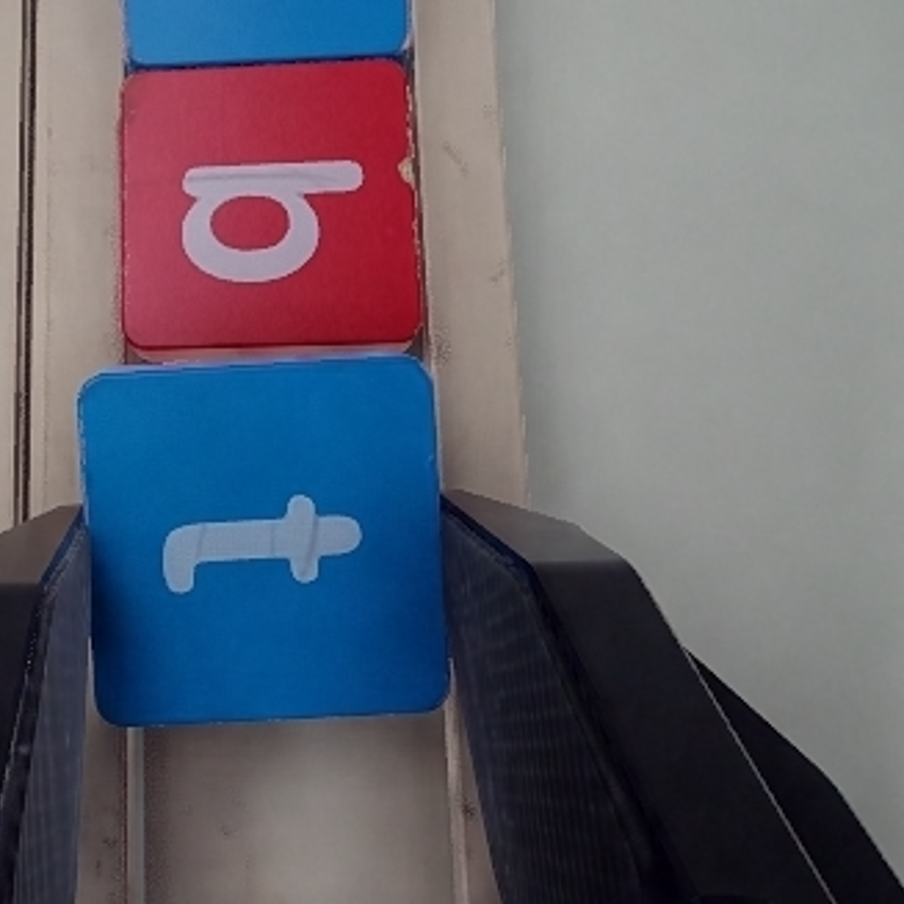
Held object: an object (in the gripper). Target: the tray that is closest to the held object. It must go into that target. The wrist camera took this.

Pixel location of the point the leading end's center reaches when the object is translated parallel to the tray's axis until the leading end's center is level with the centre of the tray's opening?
[261, 522]
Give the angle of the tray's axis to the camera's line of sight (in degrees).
7
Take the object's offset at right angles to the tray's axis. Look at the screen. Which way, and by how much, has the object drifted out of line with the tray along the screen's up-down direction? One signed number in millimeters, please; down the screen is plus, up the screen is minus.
-14 mm
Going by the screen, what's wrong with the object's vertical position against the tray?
It's high
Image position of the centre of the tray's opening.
[285, 662]
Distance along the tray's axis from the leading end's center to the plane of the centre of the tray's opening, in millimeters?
Hard to tell from nearly end-on: roughly 9 to 22 mm. A look from the side would help.
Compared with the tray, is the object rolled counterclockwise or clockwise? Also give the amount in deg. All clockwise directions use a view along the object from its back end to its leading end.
2 degrees counterclockwise
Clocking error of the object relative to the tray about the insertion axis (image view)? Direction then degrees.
CCW 2 deg
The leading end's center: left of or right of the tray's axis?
Left
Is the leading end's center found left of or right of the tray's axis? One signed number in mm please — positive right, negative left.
-2
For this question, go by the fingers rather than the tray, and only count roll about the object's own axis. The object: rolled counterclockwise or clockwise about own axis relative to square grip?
Counterclockwise
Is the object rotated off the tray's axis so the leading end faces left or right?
Left
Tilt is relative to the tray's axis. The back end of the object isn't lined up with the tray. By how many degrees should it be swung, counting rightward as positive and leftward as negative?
-4°
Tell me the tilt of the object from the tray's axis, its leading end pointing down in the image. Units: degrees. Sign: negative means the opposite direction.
-12
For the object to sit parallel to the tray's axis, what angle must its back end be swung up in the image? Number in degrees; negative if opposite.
12
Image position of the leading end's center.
[258, 521]
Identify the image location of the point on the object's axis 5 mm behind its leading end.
[261, 533]
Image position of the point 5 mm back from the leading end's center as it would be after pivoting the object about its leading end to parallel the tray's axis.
[257, 521]
